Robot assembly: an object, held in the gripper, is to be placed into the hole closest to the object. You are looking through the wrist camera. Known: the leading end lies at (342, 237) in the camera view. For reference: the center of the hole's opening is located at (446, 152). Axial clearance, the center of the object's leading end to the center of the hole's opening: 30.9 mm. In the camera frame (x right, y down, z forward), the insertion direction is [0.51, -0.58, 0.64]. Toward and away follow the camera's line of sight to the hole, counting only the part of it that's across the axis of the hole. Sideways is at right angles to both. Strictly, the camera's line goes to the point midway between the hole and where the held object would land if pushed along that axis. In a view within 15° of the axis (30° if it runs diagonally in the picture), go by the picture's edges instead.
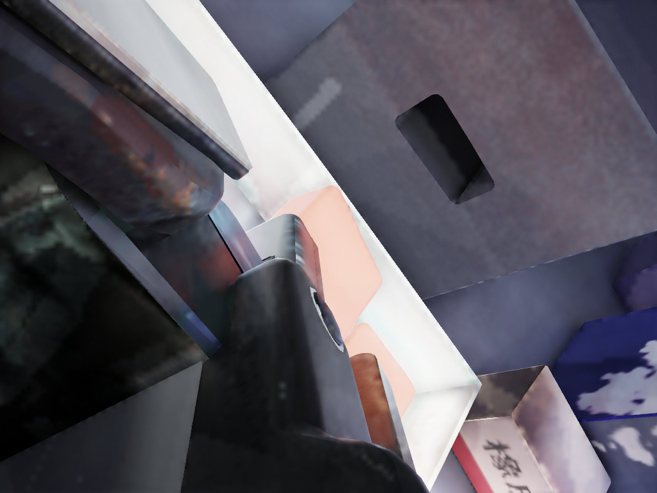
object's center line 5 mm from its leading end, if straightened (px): (328, 253)
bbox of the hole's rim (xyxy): [395, 95, 493, 203]

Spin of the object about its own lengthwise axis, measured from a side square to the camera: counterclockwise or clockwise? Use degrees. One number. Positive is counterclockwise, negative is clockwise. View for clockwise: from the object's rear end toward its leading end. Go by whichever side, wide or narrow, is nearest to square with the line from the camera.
-28
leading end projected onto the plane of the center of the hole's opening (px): (411, 158)
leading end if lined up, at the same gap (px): (380, 234)
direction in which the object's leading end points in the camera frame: [0.46, -0.55, 0.70]

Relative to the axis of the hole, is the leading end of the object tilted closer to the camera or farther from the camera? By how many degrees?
farther, 5°

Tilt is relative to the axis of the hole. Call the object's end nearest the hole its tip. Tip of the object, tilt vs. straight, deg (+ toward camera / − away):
-5°
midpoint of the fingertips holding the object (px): (282, 328)
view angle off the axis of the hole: 37°

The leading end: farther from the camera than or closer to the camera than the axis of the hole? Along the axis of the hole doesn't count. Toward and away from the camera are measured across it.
farther

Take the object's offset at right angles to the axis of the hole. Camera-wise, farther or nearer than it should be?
Farther

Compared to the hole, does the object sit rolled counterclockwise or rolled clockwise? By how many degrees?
clockwise, 11°

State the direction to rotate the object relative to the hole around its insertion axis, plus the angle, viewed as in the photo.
counterclockwise, 11°
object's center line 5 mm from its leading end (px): (329, 252)
